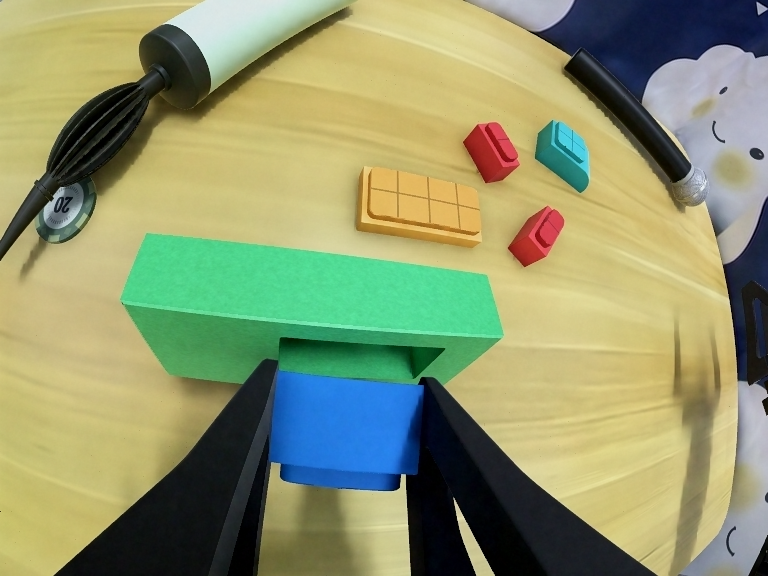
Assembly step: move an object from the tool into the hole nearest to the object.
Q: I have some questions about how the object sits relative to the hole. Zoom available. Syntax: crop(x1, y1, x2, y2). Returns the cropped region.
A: crop(210, 186, 600, 576)
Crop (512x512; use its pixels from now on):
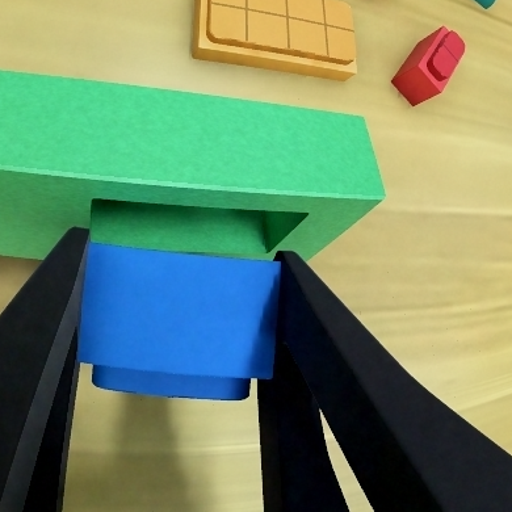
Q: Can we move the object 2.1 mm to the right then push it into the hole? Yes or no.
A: No. Swing the object's back end 7.6° to the right and 16.5° nearer to the camera, pivoting on its leading end. Turn it 9.2° clockwise, as seen from its back end. Then make that move, and push it straight in.
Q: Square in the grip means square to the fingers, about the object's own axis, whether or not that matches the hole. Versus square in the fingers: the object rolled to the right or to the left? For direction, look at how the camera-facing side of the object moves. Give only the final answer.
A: left
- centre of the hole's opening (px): (193, 231)
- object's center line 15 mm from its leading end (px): (174, 341)
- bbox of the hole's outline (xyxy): [88, 197, 311, 253]
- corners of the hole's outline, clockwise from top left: (91, 197), (311, 212), (267, 253), (88, 245)
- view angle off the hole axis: 67.6°
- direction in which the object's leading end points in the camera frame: [0.08, -0.94, 0.32]
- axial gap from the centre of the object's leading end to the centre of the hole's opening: 4.5 mm
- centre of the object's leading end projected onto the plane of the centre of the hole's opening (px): (181, 231)
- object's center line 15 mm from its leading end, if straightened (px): (185, 341)
